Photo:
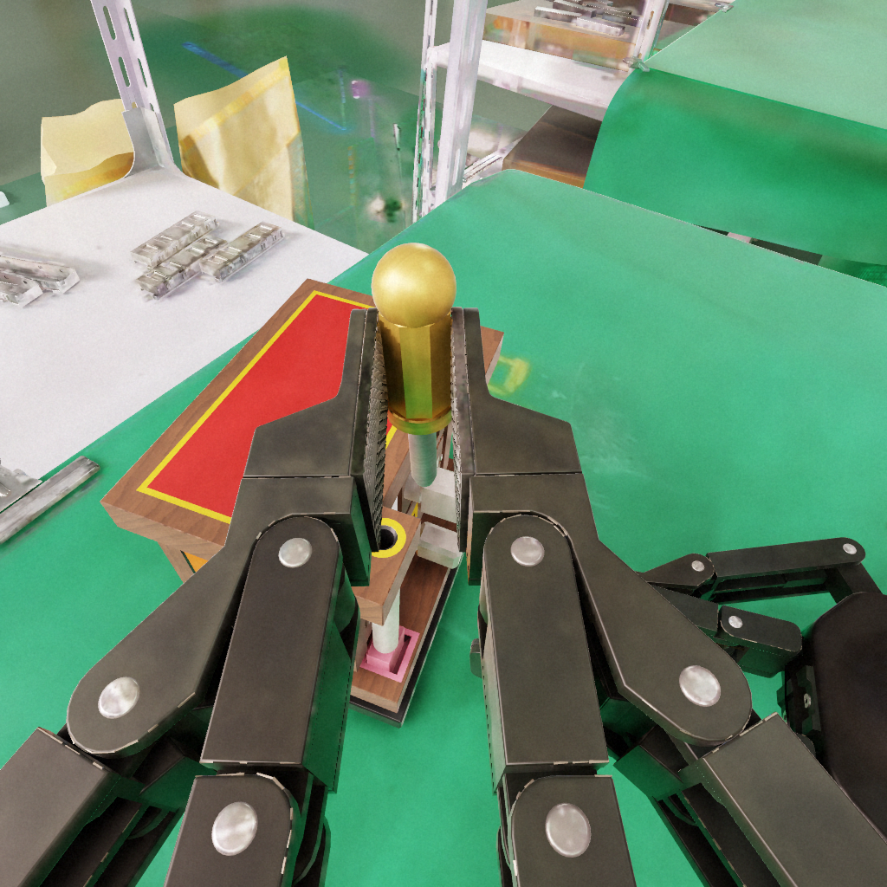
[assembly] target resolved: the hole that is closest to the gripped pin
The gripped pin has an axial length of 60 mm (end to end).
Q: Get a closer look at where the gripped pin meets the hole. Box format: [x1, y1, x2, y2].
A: [320, 360, 540, 580]
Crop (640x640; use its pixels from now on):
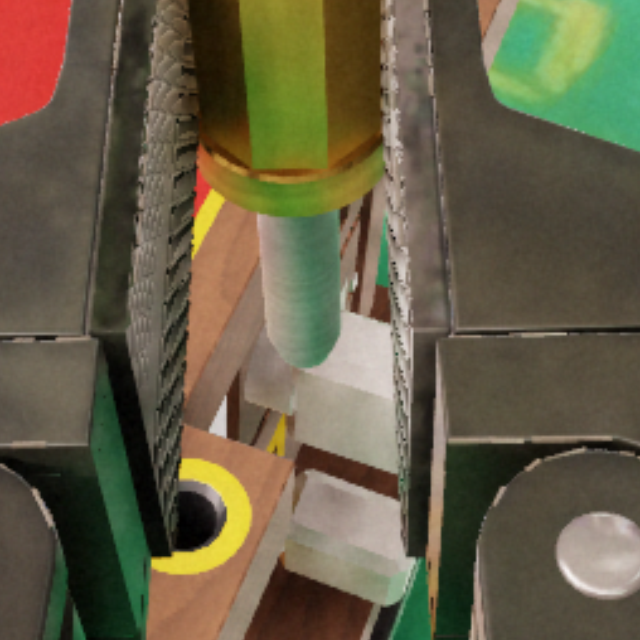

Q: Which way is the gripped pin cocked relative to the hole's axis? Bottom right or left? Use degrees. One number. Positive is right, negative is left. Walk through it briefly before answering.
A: Bottom at (305, 349)
30 mm back along its center line: (290, 83)
If it were straight, that would be at (326, 86)
The difference has a component of 35.9 px left
At about 14.82 px/mm, that's 35.9 / 14.82 = 2.4 mm
Its top leans asin(2.4 / 30) = 5° that way, so its bottom points right
So: 5

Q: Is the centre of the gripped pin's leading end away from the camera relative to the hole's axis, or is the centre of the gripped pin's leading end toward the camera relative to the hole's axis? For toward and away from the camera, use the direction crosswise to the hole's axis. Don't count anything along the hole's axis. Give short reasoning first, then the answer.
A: Bottom at (305, 349), hole at (184, 514)
Gap along the axis ≈ 32.6 mm
Pushed straight in, it lands at (289, 548)
Its miss has a component of 31.9 px toward the camera
Scale that way ≈ 9.02 px/mm
Offset = 31.9 / 9.02 = 3.5 mm
So: Toward

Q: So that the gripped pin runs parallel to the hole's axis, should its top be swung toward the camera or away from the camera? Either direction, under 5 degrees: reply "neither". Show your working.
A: If it were straight, the gripped pin would be seen about 36° from end-on
It's seen about 37° from end-on
Its top leans 37 - 36 = 1° away from the camera, so its bottom points toward the camera
So: neither
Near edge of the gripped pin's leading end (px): (305, 374)
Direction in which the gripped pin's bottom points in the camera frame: [0.01, 0.65, 0.76]
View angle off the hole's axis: 30 degrees
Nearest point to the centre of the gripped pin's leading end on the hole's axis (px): (180, 312)
